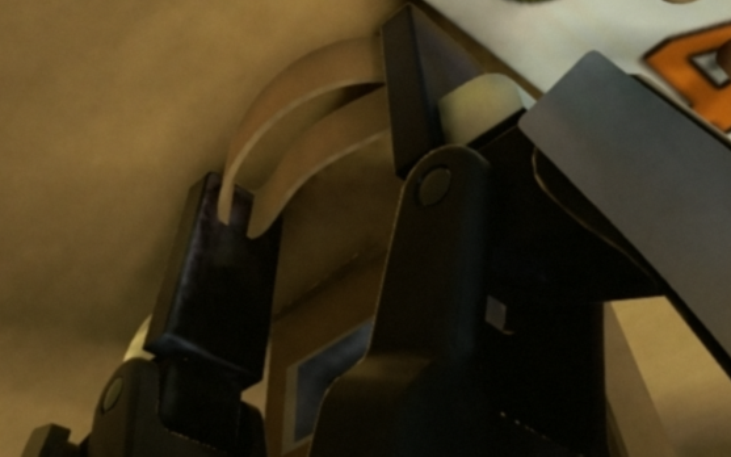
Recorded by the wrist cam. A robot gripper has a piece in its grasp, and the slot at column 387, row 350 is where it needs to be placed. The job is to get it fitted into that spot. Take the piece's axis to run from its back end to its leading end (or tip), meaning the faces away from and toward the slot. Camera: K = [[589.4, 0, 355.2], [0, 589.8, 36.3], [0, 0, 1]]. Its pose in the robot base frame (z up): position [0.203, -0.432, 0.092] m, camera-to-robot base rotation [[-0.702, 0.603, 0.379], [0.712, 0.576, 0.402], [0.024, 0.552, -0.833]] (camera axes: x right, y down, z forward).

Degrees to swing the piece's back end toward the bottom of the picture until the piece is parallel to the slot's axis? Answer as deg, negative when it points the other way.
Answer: -0.3
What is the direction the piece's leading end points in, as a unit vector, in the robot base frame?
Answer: [0.00, 1.00, -0.01]
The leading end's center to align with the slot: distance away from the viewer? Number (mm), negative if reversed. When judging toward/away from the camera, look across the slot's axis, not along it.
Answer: 0
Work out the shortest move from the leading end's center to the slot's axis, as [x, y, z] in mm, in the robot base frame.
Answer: [20.7, 0.0, 18.9]
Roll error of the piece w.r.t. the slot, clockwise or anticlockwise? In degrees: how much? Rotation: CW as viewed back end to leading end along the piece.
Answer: 0.4 degrees clockwise
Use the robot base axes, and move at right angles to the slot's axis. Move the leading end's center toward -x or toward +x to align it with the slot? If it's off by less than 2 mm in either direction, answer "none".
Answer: +x
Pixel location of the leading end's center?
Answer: (337,154)
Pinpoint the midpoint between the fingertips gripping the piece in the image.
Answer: (327,120)
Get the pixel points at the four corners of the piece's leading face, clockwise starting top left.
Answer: (257,195), (431,59), (441,101), (251,242)
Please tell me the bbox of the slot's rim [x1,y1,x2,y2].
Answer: [293, 251, 507, 443]
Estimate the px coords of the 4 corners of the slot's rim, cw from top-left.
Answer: (297,365), (487,251), (507,330), (293,443)
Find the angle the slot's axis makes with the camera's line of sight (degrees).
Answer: 48.8
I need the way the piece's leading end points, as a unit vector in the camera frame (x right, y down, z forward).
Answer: [0.71, 0.57, 0.41]
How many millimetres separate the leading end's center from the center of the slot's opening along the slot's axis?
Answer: 34 mm
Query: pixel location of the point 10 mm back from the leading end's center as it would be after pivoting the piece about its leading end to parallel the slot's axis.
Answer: (300,129)
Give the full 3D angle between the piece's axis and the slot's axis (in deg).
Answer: 0.5
